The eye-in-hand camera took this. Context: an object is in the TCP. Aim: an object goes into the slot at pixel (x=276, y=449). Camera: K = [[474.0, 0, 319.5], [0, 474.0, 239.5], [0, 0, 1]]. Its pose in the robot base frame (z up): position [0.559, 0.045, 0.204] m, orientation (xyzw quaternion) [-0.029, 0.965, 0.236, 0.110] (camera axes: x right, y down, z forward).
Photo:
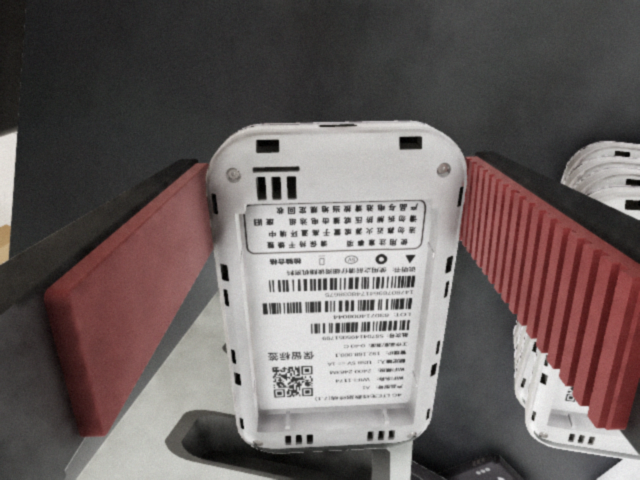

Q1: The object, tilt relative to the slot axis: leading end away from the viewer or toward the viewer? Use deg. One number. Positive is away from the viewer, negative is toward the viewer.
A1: 1
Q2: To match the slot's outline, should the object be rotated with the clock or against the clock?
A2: with
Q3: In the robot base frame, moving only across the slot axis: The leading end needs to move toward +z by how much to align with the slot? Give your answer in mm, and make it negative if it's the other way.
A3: 5.9
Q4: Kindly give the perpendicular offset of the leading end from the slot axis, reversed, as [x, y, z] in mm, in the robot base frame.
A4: [18.8, 0.0, 5.9]
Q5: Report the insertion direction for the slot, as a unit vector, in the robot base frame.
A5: [0.00, 1.00, 0.00]
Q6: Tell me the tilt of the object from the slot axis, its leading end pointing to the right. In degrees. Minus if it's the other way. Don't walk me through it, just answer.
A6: 1
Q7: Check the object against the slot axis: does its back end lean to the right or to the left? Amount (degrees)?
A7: 1 degree left
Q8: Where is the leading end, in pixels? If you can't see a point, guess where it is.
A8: (333, 440)
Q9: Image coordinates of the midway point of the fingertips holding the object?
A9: (335, 196)
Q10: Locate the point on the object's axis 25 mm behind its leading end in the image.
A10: (334, 387)
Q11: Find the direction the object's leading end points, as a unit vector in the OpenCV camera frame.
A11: [0.01, 0.88, 0.48]
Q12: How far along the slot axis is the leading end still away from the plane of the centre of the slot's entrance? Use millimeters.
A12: 2.9 mm
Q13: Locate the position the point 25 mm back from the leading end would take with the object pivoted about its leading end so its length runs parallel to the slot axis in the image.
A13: (335, 386)
